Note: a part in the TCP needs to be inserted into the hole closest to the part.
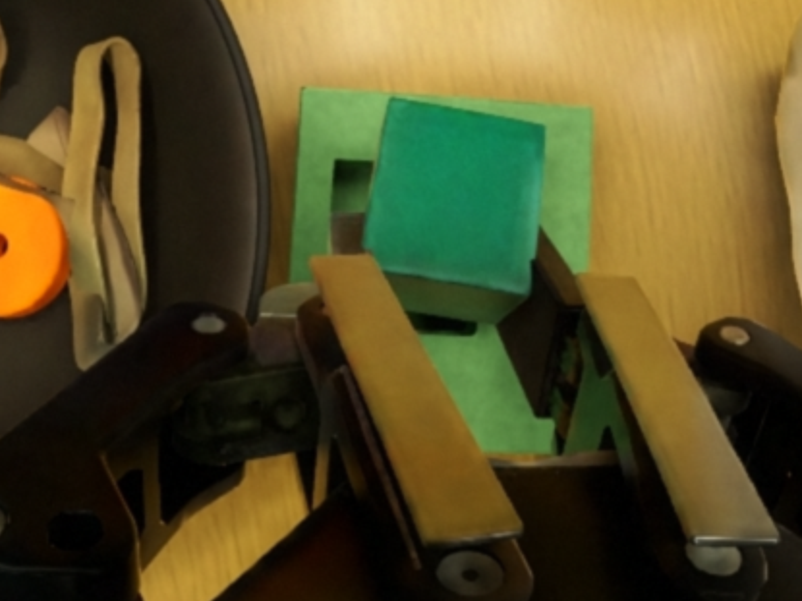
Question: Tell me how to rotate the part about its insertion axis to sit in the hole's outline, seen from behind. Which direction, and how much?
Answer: Counterclockwise, 7 degrees
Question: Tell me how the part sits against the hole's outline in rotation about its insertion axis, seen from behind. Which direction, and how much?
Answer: Clockwise, 7 degrees
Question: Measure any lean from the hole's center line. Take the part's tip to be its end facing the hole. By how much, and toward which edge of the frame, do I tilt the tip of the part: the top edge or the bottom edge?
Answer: 16° toward the top edge
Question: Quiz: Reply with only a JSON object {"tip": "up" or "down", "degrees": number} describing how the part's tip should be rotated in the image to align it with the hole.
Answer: {"tip": "up", "degrees": 16}
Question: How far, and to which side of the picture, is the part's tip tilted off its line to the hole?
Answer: 2° to the left
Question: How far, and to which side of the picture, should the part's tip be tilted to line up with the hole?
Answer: 2° to the right
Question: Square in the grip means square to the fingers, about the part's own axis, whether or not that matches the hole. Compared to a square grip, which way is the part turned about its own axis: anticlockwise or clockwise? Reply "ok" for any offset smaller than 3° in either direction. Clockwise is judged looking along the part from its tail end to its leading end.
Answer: clockwise
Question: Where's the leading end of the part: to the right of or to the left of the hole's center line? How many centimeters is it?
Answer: 0.56 cm right
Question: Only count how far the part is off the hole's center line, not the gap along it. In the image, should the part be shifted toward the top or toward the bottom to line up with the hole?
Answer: Toward the bottom
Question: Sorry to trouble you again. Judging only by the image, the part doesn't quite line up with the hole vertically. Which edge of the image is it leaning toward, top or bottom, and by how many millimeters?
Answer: Top, 2.7 mm
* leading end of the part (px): (435, 234)
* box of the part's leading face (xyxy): [348, 145, 515, 327]
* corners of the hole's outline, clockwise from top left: (331, 158), (486, 167), (477, 337), (321, 329)
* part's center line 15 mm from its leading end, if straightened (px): (446, 231)
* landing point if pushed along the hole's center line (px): (430, 235)
